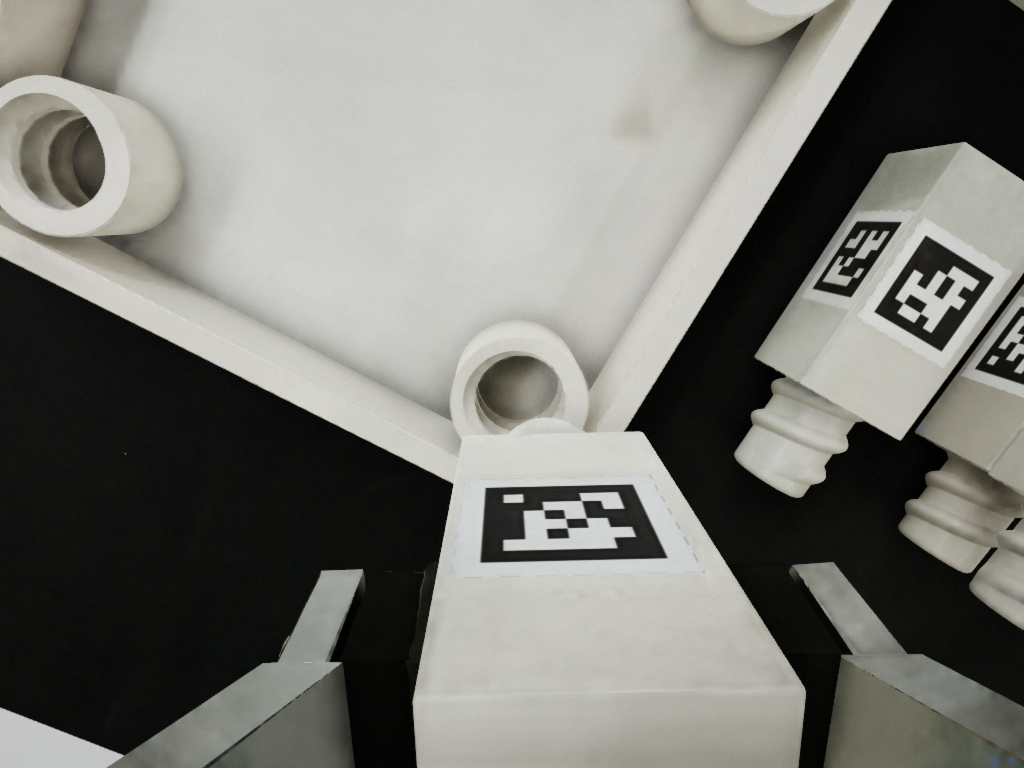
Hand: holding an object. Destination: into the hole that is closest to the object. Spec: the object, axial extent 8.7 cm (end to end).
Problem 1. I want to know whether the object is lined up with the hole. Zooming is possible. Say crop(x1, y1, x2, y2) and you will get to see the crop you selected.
crop(330, 230, 800, 700)
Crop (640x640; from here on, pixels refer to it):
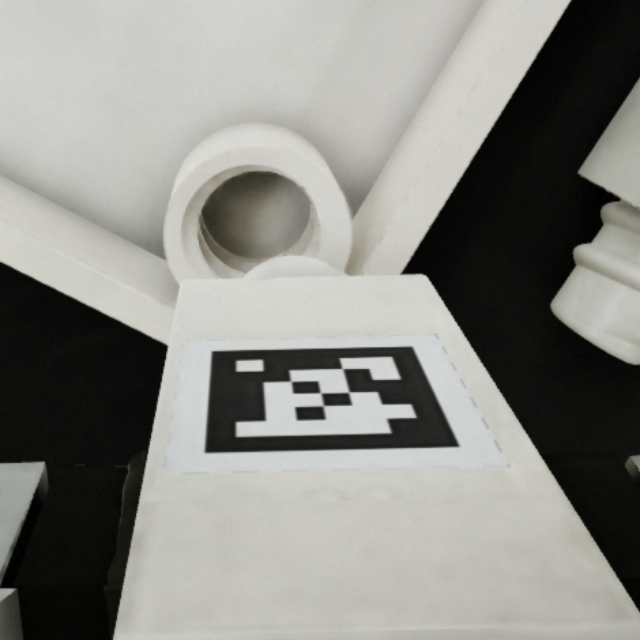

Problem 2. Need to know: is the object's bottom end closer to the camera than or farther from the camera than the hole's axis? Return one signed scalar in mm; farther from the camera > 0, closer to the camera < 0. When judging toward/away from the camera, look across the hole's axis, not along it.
8.5
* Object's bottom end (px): (292, 315)
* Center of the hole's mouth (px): (253, 232)
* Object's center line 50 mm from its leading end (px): (322, 498)
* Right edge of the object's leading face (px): (357, 306)
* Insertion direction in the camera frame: [-0.02, -0.25, 0.97]
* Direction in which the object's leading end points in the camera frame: [-0.01, -0.25, 0.97]
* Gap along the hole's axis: 18.9 mm
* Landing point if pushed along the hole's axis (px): (285, 276)
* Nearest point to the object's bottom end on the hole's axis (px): (256, 266)
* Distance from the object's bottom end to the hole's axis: 9.6 mm
